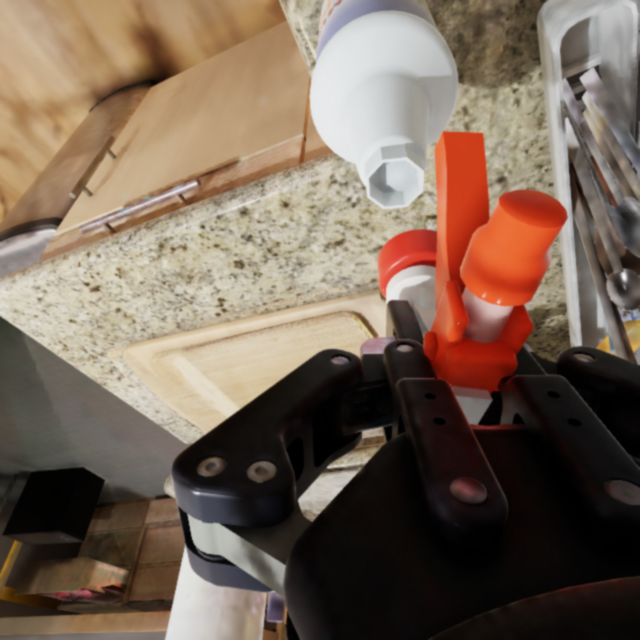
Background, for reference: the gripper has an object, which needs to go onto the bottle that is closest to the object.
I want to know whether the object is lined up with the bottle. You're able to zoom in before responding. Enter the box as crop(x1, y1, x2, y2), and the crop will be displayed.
crop(210, 60, 580, 430)
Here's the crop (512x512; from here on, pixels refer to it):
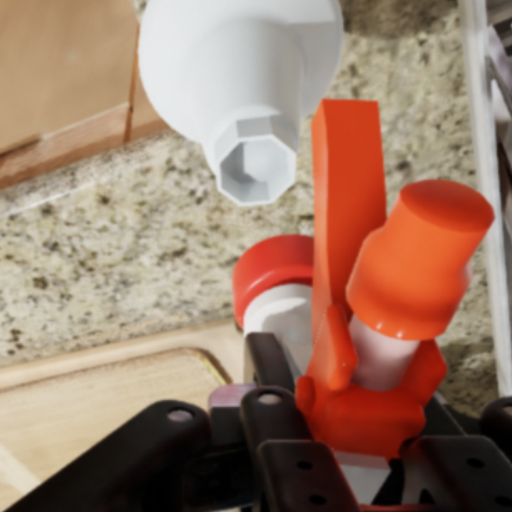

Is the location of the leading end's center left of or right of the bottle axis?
right

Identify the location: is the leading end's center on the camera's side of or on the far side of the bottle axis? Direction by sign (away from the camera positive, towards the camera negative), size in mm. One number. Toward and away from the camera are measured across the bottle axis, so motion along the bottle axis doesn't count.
17.4

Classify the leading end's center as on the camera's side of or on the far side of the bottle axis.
far side

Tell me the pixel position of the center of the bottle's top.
(255, 172)

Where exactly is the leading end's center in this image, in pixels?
(285, 276)

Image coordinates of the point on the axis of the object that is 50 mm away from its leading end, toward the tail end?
(305, 405)

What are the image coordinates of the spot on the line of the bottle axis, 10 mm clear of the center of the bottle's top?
(258, 190)

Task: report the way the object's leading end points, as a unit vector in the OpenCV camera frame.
[0.03, -0.75, 0.66]

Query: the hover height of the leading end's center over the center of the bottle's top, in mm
33.1 mm

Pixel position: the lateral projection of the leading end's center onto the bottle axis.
(264, 236)

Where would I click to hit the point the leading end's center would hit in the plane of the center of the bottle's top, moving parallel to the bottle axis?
(274, 212)

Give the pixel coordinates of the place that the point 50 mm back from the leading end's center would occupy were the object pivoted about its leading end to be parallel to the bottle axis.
(306, 406)
